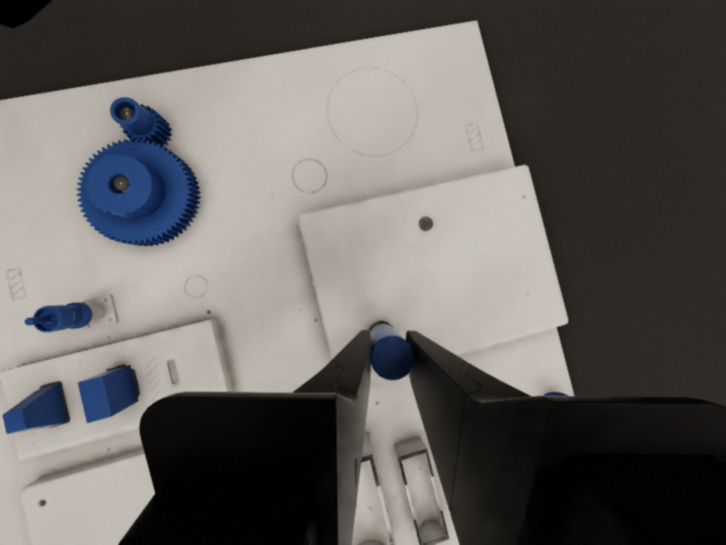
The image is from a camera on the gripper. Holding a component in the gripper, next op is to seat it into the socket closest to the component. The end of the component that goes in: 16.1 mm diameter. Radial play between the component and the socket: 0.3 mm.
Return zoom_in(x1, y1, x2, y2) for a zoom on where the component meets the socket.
zoom_in(330, 280, 430, 380)
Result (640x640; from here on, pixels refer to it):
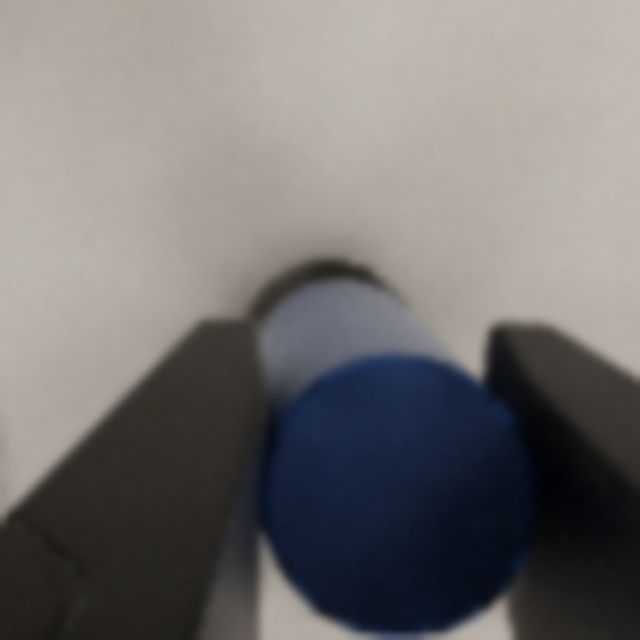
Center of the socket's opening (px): (328, 350)
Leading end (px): (340, 370)
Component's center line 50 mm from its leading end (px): (399, 493)
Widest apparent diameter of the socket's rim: 181 px
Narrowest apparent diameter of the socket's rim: 176 px
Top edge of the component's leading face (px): (339, 278)
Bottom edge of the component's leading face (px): (341, 463)
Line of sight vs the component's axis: 9°
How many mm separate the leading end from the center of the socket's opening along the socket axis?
Hard to tell from nearly end-on: roughly 4 to 21 mm. A look from the side would settle it.
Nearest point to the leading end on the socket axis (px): (340, 368)
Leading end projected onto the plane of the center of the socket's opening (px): (328, 351)
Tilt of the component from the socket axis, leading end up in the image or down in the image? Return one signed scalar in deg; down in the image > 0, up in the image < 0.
+5
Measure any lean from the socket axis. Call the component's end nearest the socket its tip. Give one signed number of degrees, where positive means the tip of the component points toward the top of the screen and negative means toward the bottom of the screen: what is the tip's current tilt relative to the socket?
-5
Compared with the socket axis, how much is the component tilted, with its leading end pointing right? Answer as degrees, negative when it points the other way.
+5
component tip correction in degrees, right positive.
-5
